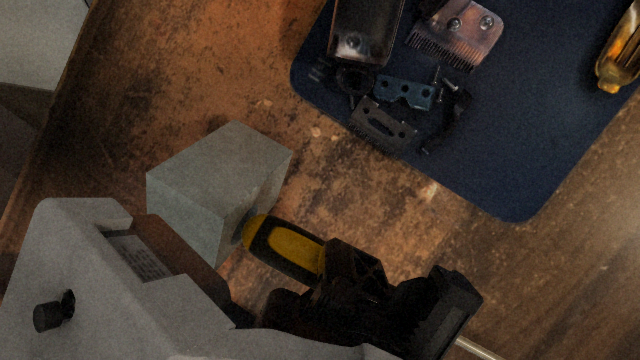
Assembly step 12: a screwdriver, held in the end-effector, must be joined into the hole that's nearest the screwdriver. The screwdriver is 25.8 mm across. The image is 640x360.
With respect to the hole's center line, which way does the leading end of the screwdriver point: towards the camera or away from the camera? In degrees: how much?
4° towards
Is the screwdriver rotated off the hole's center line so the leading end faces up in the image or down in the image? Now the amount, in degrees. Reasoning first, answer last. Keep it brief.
Leading end at (244,224)
50 mm back along its center line: (326,269)
If it were straight, that would be at (324,272)
The difference has a component of 3.8 px up in the image
At about 1.94 px/mm, that's 3.8 / 1.94 = 2.0 mm
Its back end leans asin(2.0 / 50) = 2° that way, so its leading end points down in the image
Answer: 2° down
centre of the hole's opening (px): (244,224)
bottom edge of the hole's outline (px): (231,245)
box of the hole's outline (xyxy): [230, 204, 258, 245]
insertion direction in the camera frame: [-0.87, -0.48, 0.12]
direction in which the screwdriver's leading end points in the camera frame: [-0.88, -0.47, 0.03]
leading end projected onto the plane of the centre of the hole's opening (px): (241,222)
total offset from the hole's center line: 9.8 mm
